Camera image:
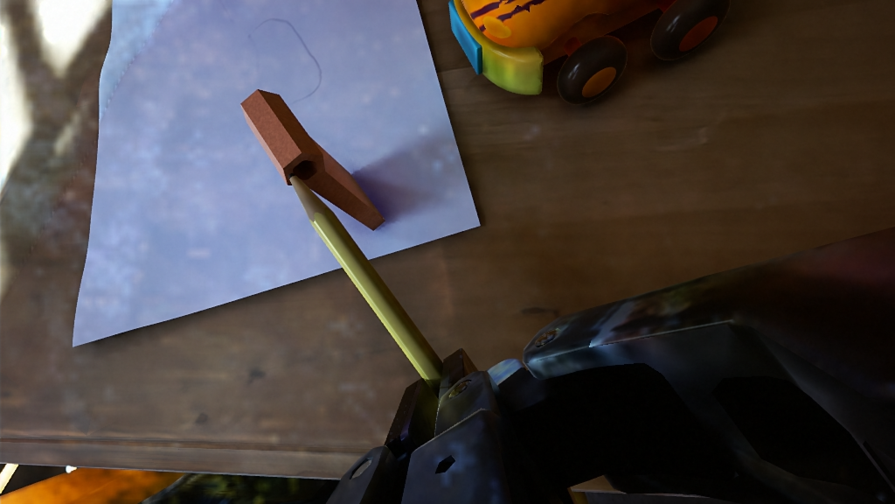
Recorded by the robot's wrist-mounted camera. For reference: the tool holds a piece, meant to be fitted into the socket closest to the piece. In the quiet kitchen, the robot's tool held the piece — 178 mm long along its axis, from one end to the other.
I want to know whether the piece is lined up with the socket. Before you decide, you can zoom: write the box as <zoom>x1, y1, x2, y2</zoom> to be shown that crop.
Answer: <zoom>230, 140, 360, 270</zoom>
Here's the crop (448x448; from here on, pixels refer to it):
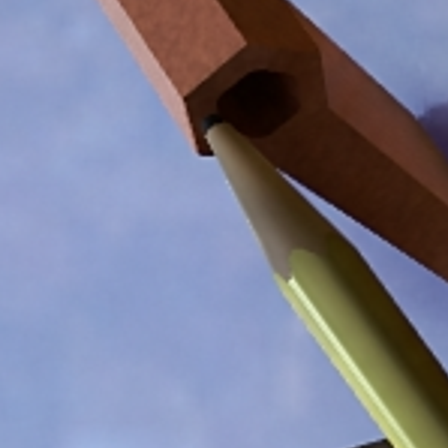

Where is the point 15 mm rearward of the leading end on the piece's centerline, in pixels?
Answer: x=305, y=250

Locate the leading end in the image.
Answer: x=207, y=116

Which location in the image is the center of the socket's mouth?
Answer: x=259, y=104

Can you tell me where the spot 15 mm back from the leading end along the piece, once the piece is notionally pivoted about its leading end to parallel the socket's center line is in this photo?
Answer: x=283, y=231

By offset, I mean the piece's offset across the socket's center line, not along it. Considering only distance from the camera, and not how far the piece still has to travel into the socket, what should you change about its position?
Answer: Move it farther from the camera

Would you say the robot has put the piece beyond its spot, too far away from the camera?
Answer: No

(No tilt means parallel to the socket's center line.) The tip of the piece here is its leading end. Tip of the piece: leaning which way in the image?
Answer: Left

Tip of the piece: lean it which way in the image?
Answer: Right

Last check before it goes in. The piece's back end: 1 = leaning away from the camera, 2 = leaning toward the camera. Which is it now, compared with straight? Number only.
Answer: 1

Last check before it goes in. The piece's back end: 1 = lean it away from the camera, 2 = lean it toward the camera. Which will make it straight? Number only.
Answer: 2

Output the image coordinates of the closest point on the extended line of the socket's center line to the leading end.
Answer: x=267, y=115

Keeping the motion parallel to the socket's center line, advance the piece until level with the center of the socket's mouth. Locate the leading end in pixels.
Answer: x=200, y=104

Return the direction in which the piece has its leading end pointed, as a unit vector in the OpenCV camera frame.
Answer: [-0.59, -0.80, 0.03]

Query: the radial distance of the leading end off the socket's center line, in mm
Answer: 5.7
